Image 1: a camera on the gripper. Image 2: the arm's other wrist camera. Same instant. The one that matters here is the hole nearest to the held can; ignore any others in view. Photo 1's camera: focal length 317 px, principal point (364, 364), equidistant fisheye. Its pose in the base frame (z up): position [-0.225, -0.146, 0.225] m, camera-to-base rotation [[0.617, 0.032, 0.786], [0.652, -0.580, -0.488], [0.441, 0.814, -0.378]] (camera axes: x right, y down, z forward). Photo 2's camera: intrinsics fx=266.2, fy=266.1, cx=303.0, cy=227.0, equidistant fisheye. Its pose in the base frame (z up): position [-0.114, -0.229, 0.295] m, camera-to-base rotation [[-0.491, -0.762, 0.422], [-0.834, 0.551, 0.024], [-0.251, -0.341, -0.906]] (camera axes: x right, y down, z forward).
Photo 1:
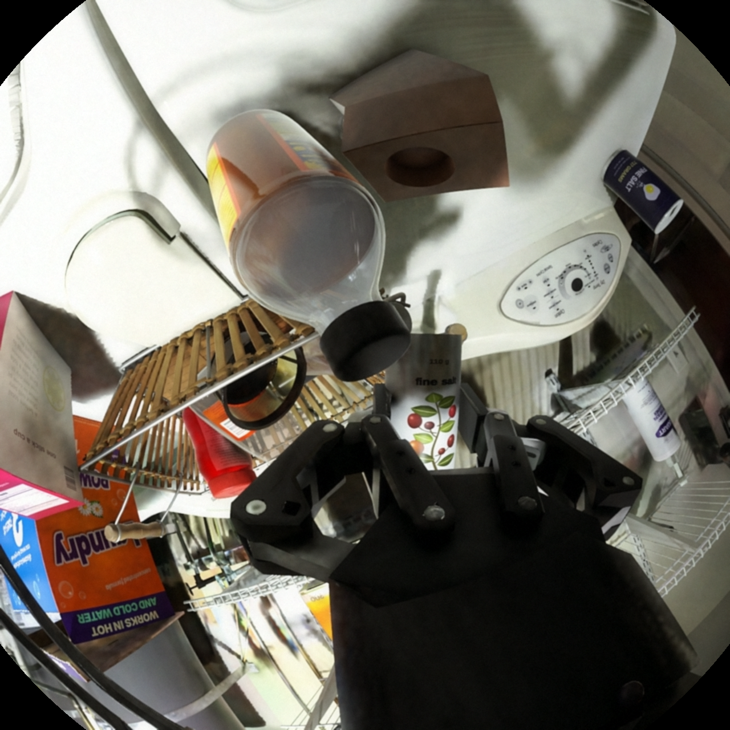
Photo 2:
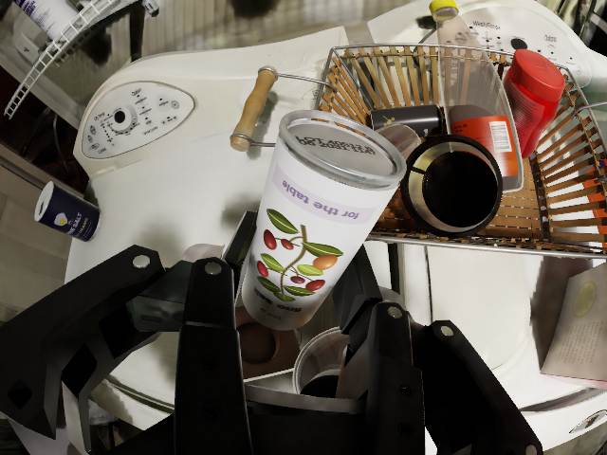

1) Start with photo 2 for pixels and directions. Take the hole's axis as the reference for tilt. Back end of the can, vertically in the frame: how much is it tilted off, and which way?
7°, up
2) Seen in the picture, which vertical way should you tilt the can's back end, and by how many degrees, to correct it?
Down, 7°
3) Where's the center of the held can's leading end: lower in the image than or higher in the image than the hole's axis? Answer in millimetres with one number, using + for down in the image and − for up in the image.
-0.3
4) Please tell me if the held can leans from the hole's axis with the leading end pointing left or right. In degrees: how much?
0°
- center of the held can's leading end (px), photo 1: (423, 333)
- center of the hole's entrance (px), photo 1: (419, 168)
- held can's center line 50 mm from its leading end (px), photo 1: (420, 425)
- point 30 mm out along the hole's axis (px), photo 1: (422, 208)
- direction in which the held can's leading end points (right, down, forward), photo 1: [0.01, -0.99, -0.10]
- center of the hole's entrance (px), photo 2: (255, 340)
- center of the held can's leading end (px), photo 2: (280, 294)
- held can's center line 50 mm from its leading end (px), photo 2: (308, 229)
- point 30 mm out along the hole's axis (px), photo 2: (259, 331)
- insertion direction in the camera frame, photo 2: [-0.28, 0.60, 0.75]
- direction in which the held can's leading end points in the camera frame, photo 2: [-0.28, 0.69, 0.66]
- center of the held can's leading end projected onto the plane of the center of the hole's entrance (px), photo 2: (255, 339)
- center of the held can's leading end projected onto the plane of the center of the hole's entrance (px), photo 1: (418, 168)
